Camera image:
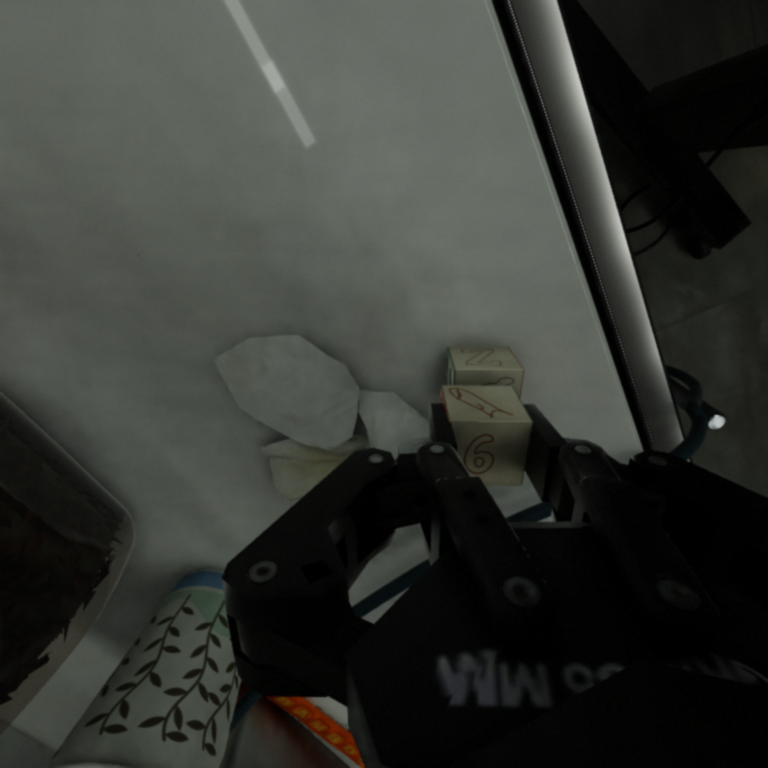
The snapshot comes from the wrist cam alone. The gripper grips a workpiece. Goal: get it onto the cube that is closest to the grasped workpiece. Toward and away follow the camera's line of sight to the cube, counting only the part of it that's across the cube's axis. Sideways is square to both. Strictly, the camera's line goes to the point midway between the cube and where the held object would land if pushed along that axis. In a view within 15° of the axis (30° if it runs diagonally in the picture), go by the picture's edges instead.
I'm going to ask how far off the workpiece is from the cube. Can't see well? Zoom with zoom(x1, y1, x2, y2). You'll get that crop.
zoom(380, 280, 590, 490)
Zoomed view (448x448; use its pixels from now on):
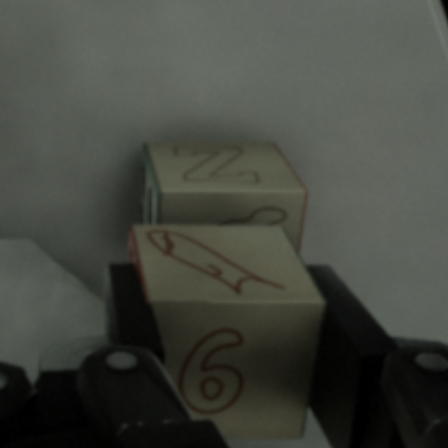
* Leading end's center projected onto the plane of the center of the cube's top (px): [194, 271]
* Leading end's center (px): [199, 288]
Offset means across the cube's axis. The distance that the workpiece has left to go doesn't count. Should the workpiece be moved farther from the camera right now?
No
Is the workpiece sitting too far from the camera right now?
Yes
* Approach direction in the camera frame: [0.03, -0.43, 0.90]
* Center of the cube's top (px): [226, 255]
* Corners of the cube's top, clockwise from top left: [158, 190], [309, 190], [291, 315], [150, 314]
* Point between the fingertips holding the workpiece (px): [210, 310]
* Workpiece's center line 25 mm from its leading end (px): [222, 358]
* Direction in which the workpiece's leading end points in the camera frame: [0.03, -0.44, 0.90]
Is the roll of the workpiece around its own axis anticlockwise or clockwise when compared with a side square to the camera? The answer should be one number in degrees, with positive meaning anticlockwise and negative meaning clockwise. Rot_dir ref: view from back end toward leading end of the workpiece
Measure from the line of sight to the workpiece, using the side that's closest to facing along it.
-20
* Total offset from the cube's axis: 7.7 mm
